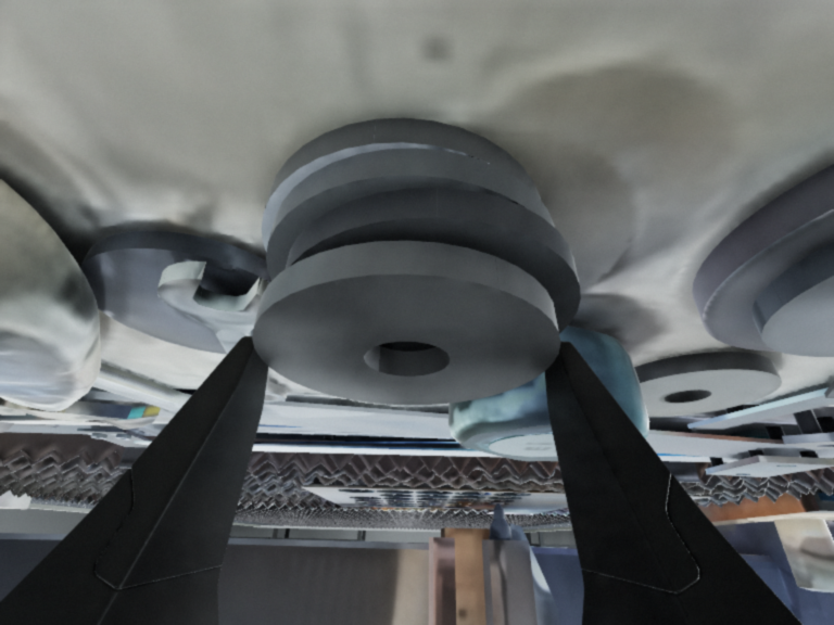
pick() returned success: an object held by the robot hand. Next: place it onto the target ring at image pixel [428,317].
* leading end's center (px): (407, 333)
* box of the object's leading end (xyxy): [260, 241, 554, 383]
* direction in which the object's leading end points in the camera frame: [0.01, -0.86, 0.51]
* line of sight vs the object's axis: 63 degrees
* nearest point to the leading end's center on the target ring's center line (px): (428, 328)
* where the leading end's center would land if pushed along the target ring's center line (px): (408, 323)
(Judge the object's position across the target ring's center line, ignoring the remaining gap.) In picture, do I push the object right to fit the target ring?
Yes
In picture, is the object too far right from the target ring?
No
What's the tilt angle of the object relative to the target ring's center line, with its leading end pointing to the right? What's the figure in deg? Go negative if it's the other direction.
-1
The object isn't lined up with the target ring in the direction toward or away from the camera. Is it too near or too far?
Too far
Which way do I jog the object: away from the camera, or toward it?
toward
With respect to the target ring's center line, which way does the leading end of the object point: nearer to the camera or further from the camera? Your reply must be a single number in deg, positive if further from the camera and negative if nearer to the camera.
1
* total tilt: 1 degree
